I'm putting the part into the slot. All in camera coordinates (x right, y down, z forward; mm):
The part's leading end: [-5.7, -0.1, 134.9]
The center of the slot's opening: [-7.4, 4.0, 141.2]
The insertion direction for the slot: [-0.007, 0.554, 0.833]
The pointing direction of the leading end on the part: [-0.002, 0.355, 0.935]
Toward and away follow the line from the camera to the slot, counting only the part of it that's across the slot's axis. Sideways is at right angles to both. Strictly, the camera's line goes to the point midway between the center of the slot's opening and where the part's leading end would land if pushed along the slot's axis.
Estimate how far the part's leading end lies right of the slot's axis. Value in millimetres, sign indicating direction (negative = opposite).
1.6
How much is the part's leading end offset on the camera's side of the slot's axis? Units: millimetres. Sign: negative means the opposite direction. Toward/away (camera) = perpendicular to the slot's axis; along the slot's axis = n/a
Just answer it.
0.2
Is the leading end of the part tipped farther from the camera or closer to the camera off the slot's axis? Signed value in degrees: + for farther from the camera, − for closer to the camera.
12.8
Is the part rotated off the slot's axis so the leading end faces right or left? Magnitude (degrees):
1.3° right
